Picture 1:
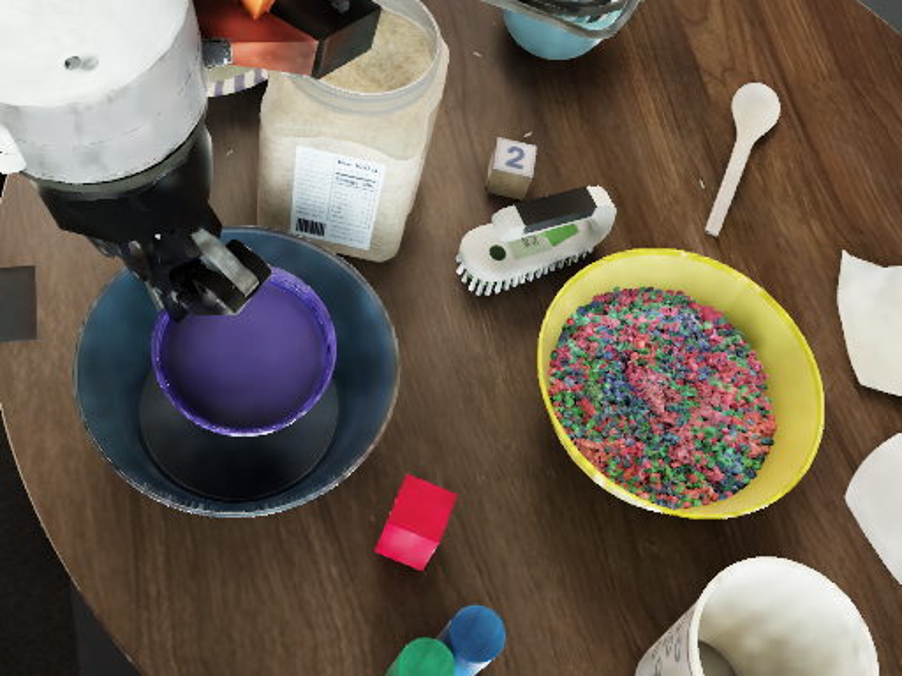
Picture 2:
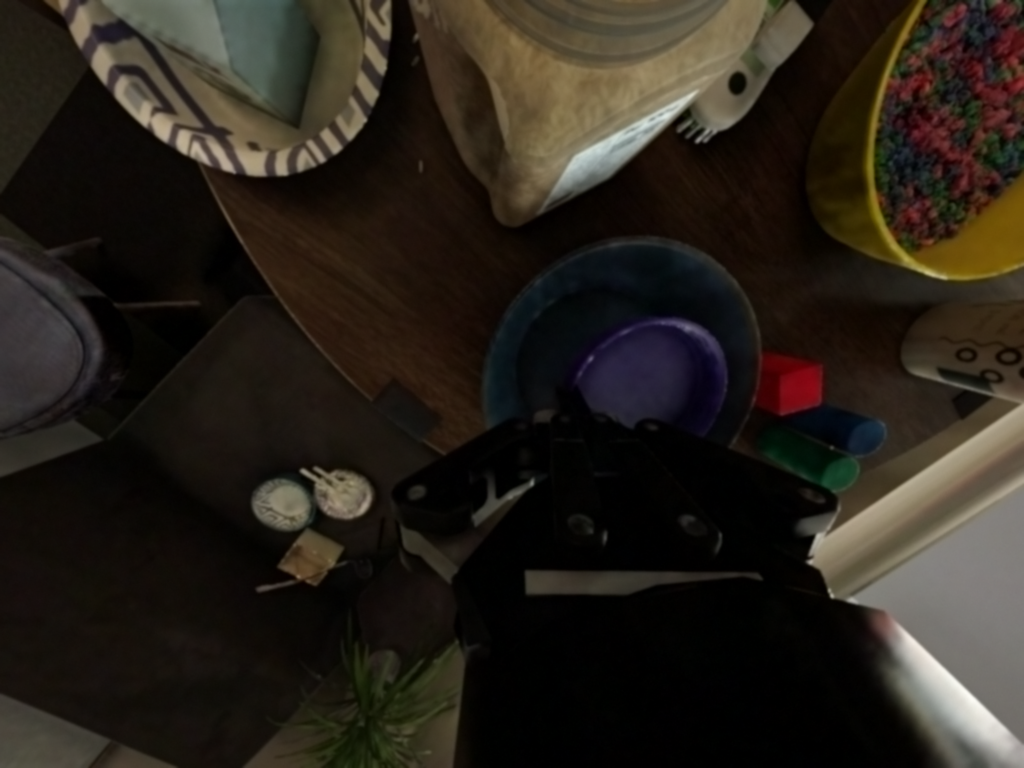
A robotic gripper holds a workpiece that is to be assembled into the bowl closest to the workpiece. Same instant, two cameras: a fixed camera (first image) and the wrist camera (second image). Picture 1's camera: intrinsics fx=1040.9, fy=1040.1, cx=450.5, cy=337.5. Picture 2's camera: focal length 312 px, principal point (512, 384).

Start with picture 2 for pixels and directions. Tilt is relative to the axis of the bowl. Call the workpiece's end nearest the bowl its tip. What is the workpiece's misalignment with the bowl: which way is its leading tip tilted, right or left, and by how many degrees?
Left, 6 degrees
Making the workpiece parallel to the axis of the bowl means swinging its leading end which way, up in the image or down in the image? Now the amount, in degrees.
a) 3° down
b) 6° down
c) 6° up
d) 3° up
b
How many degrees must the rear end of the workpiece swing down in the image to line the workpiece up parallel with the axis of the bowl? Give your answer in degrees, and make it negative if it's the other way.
-6
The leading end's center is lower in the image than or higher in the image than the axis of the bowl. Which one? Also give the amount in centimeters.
Higher, 0.18 cm
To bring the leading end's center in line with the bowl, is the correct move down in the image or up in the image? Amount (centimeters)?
Down, 0.18 cm
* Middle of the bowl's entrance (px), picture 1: (240, 362)
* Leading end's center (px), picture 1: (245, 354)
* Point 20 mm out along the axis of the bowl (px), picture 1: (240, 345)
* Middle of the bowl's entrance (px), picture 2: (622, 392)
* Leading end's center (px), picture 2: (632, 393)
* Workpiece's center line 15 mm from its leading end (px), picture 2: (647, 405)
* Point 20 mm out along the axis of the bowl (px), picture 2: (637, 403)
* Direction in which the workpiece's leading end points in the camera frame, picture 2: [-0.18, -0.38, 0.91]
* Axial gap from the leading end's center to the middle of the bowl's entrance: 0.91 cm
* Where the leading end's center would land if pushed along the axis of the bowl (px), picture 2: (625, 389)
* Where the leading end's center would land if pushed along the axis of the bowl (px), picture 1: (245, 361)
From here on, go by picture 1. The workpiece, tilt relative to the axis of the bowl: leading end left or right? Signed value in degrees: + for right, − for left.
0
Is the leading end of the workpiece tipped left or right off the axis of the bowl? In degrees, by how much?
0°
